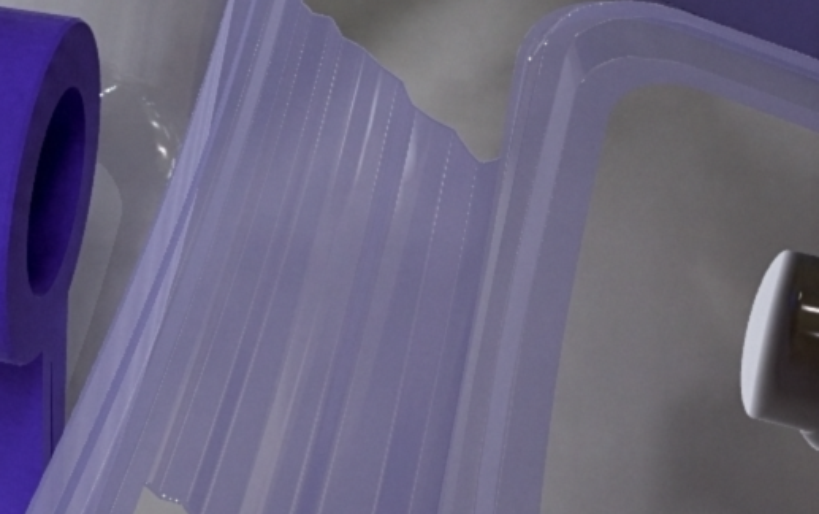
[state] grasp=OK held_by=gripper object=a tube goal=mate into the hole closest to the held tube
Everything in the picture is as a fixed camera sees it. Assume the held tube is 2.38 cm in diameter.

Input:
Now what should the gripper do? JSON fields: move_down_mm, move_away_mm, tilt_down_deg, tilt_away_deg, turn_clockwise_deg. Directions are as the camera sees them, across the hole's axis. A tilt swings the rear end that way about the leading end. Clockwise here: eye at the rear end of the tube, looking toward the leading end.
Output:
{"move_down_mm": -1.8, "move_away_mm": -2.7, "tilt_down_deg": -4, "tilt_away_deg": -3, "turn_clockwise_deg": 0}
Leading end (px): (770, 333)
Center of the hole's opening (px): (57, 191)
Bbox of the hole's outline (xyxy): [26, 86, 85, 297]
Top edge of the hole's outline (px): (75, 86)
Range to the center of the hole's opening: 17.8 cm
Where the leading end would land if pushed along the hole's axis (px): (59, 207)
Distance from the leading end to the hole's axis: 3.2 mm
